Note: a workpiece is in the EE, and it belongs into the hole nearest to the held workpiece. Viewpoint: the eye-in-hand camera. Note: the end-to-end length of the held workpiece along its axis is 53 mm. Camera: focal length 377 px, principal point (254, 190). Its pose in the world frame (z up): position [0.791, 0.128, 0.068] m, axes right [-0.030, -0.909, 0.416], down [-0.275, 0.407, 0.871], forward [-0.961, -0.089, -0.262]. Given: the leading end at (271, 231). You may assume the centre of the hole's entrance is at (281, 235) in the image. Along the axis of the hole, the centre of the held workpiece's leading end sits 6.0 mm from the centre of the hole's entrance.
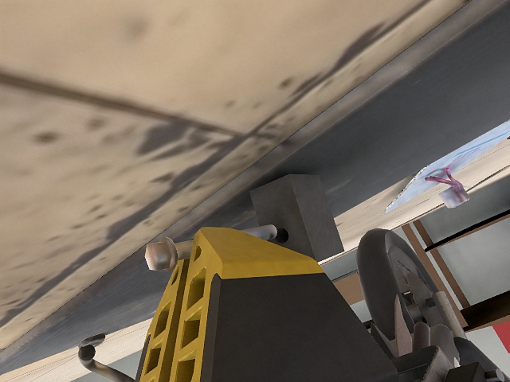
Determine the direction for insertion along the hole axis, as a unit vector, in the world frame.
[-0.80, -0.59, 0.00]
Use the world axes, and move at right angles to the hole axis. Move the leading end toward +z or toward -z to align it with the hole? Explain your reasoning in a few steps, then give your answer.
Move toward the bottom of the picture ≈ 2.6 mm, along [-0.16, 0.21, 0.96]
Move further from the camera ≈ -0.5 mm, along [-0.57, 0.78, -0.26]
z: 2.6 × 0.96 + -0.5 × -0.26 = 2.6 mm
Answer: +z
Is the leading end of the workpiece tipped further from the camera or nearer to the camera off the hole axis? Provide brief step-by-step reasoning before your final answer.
If it were straight, the workpiece would be seen about 33° from end-on
It's seen about 47° from end-on
Its tail end leans 47 - 33 = 14° further from the camera, so its leading end points nearer to the camera
Answer: nearer
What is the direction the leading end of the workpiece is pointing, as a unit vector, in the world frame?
[-0.64, -0.77, 0.06]
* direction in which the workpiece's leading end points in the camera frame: [0.74, -0.08, 0.67]
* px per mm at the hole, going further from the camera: 2.0
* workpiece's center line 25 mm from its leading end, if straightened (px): (234, 239)
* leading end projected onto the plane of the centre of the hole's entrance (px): (279, 229)
